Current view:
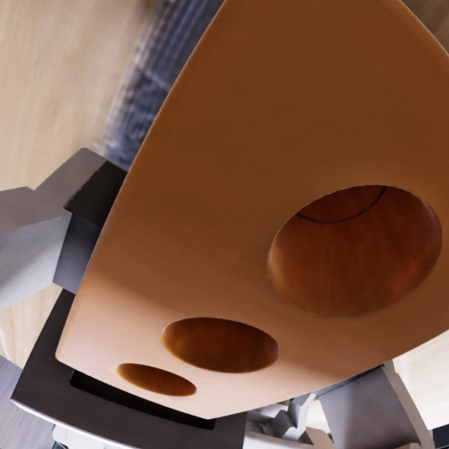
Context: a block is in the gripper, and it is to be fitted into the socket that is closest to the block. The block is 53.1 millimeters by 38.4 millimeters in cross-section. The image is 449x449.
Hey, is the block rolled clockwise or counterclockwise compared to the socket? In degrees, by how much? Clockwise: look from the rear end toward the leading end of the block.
1.3° clockwise
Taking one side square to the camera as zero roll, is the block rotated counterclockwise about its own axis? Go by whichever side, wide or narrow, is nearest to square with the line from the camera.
yes
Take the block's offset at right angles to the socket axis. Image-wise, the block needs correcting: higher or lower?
Lower
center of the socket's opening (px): x=157, y=362
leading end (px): x=150, y=343
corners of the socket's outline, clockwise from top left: x=106, y=291, x=228, y=339, x=213, y=431, x=67, y=384
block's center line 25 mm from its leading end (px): x=184, y=315
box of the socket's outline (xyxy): [67, 291, 228, 431]
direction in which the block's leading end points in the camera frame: [-0.49, 0.59, 0.64]
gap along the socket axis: 14.8 mm
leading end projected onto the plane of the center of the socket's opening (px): x=140, y=354
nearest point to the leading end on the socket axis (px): x=169, y=351
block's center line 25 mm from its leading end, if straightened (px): x=177, y=314
